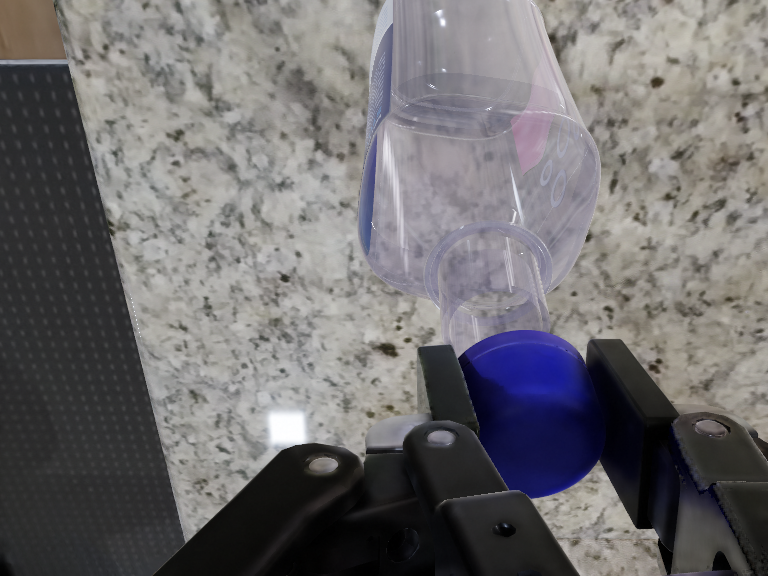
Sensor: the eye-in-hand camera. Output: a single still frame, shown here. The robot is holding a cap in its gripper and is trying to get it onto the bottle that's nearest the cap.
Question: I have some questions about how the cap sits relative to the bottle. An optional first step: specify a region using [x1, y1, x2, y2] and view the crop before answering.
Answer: [360, 140, 690, 470]
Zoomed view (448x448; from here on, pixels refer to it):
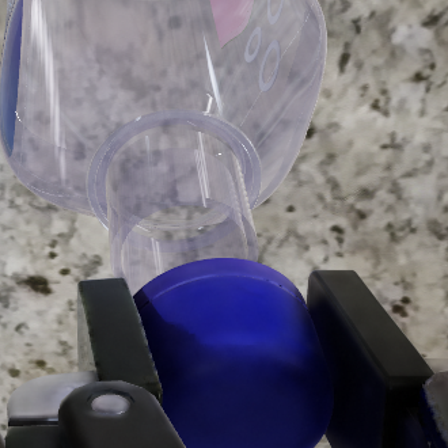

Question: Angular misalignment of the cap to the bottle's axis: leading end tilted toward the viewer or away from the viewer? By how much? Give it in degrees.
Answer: away, 1°

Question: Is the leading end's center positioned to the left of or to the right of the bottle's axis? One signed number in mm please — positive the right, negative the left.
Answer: 2.3

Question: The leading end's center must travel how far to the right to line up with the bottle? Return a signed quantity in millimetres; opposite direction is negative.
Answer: -2.3

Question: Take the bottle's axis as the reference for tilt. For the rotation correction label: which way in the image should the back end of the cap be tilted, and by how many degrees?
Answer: Left, 4°

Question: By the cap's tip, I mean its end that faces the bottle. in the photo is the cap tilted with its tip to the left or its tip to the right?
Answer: left

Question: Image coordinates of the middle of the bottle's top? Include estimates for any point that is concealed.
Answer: [184, 256]

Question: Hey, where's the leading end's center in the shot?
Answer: [210, 333]

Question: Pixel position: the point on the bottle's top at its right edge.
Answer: [259, 245]

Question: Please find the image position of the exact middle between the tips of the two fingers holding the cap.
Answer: [210, 332]

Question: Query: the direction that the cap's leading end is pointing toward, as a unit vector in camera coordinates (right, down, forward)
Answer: [-0.05, -0.57, 0.82]

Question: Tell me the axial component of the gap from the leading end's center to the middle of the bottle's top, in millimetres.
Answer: 19.6 mm

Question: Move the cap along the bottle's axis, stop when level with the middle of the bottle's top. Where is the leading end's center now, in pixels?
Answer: [197, 254]
